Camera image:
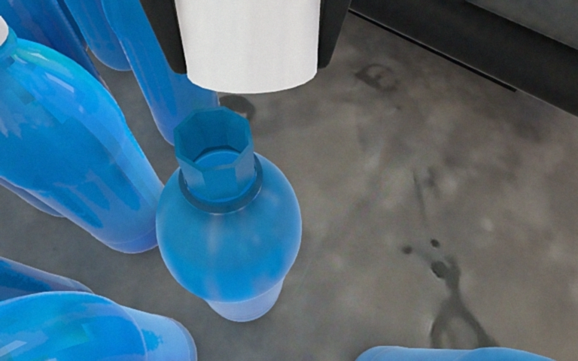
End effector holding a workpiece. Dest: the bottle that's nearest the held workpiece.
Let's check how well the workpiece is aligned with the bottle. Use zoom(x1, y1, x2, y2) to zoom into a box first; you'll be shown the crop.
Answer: zoom(140, 0, 400, 260)
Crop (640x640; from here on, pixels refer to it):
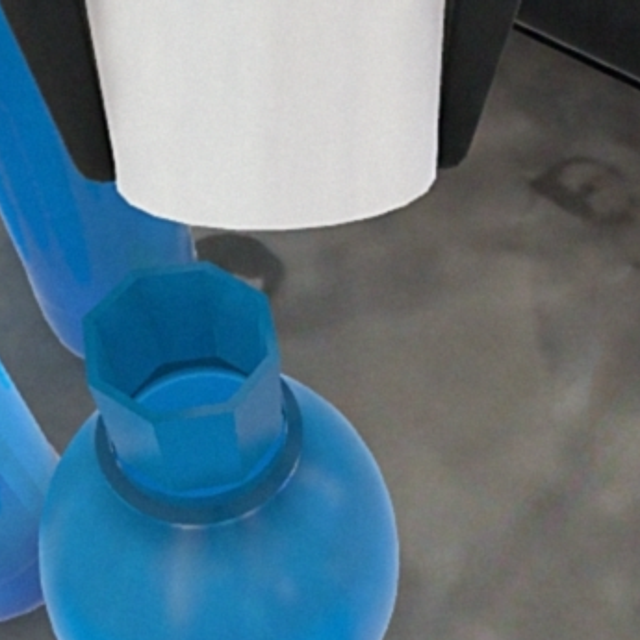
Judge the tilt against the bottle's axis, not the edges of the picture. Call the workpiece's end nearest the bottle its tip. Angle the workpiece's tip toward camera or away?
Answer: away
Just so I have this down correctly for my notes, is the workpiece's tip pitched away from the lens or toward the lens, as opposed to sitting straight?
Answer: Toward
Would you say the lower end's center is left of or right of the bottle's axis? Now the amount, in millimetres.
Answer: right, 12.6 mm
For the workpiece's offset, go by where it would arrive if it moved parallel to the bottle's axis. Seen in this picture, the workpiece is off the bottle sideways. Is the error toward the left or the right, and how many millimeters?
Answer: Toward the right, 12.6 mm
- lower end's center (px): (278, 170)
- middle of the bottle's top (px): (180, 337)
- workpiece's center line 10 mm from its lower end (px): (270, 59)
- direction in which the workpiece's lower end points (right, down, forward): [0.00, 0.80, 0.60]
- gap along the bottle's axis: 27.3 mm
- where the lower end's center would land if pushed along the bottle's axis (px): (281, 332)
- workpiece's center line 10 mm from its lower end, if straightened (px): (277, 82)
